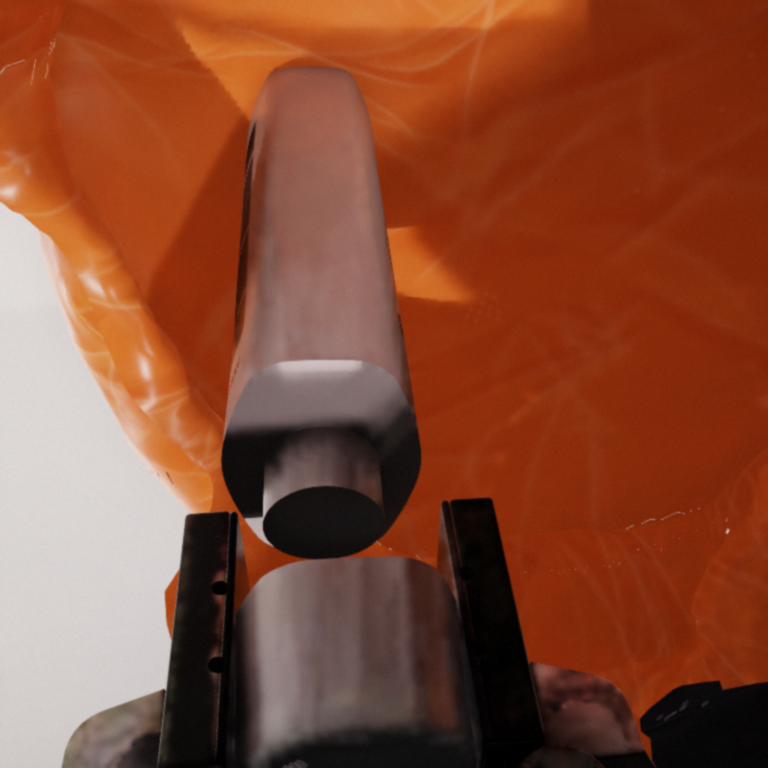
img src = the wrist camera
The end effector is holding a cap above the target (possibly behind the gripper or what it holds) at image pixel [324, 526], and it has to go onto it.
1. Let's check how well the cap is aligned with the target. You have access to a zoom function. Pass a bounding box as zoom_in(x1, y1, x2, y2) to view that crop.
zoom_in(110, 308, 570, 768)
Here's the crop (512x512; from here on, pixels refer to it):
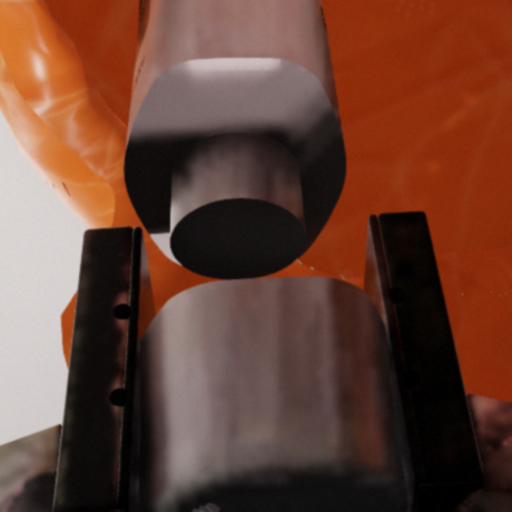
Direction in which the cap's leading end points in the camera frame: [-0.08, -0.79, 0.61]
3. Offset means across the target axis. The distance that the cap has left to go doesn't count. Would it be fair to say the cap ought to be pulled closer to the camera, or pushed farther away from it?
pulled
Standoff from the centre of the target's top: 16 mm
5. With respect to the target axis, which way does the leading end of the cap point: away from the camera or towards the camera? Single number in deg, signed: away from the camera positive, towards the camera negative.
-8
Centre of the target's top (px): (238, 242)
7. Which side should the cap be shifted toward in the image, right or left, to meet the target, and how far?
Left, 3 mm
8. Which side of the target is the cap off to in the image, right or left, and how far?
Right, 3 mm
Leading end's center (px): (262, 362)
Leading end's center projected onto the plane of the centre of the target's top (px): (257, 253)
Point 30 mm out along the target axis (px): (245, 459)
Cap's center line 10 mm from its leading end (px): (267, 443)
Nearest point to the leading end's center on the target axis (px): (241, 352)
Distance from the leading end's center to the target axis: 4 mm
